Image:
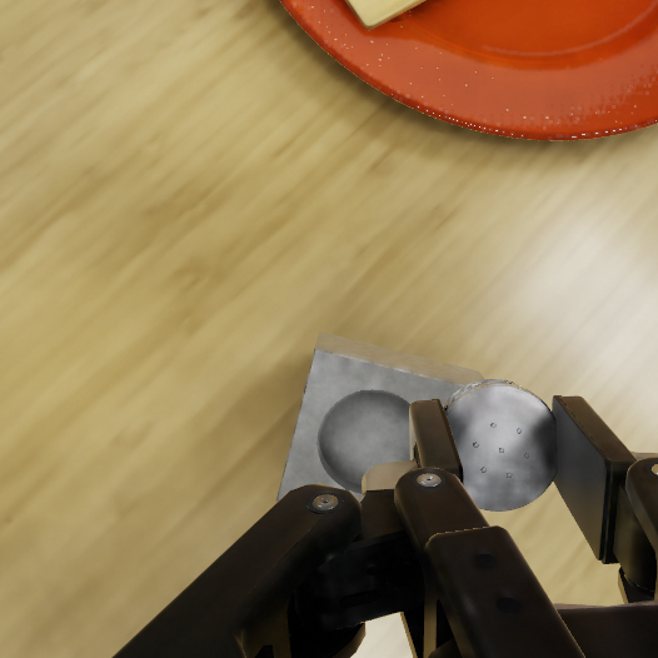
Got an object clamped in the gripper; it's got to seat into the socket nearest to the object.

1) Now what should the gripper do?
Swing the object's back end 2.8° left and 8.1° to the far side, pivoting on its leading end. Move the object 0.0316 m left and 0.0050 m to the far side. Then slide it straight in.
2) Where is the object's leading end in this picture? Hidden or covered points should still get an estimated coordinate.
(492, 440)
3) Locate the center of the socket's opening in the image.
(371, 442)
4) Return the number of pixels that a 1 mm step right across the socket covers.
3.4
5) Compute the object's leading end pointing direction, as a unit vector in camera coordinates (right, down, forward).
[-0.02, -0.02, 1.00]
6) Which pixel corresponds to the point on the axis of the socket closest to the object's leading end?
(374, 491)
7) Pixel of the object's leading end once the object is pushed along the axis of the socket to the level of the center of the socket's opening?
(470, 399)
